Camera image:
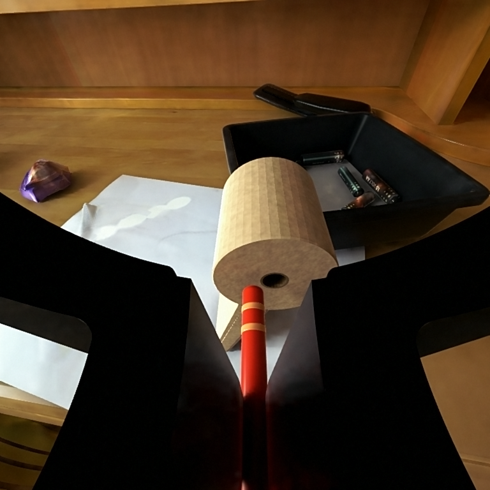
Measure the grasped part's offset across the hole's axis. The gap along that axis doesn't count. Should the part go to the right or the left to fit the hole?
It should go to the right.

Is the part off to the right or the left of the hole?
It's off to the left.

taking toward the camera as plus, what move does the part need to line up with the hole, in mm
-4.0 mm
